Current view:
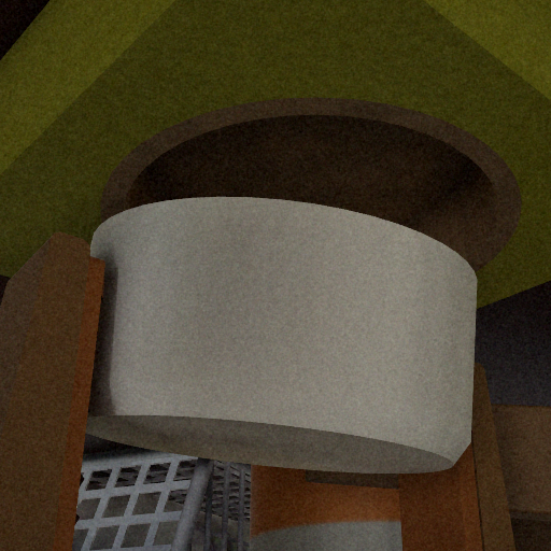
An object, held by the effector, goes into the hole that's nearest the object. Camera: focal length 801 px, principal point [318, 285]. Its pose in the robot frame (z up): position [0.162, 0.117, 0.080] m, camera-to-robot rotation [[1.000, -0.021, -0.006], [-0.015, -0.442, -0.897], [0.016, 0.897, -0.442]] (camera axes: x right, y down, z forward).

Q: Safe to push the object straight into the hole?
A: Not yet. Tilt the object's rear end 6 degrees to the right and 8 degrees nearer to the camera, pivoting on its leading end. Move the object 3.8 mm to the right and 2.6 mm further from the camera. Then slide it straight in.

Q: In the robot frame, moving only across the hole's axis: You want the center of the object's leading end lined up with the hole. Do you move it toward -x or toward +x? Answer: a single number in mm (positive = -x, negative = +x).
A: -3.7

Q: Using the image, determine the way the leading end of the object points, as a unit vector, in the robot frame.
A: [0.12, 0.14, -0.98]

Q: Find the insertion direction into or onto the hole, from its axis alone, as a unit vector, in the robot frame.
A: [0.00, 0.00, -1.00]

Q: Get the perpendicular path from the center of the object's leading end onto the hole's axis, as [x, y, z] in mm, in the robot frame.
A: [3.7, -2.7, 0.0]

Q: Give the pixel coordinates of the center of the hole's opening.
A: [311, 231]

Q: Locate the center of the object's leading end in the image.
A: [285, 276]

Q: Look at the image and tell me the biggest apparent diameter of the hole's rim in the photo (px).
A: 375

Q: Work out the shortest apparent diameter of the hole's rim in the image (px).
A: 192

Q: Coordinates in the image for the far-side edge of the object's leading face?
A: [290, 325]

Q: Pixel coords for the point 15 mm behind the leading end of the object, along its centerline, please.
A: [272, 384]

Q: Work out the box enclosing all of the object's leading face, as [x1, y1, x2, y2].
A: [91, 196, 477, 327]

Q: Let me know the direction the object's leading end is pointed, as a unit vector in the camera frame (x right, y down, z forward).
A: [0.10, -0.95, 0.31]

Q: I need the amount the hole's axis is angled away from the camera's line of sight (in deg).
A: 60

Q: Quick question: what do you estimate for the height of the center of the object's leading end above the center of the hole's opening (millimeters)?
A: 8.6

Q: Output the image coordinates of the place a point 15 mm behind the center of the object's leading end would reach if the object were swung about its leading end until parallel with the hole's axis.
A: [284, 381]

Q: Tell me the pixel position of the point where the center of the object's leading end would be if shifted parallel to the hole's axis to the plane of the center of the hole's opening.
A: [285, 221]
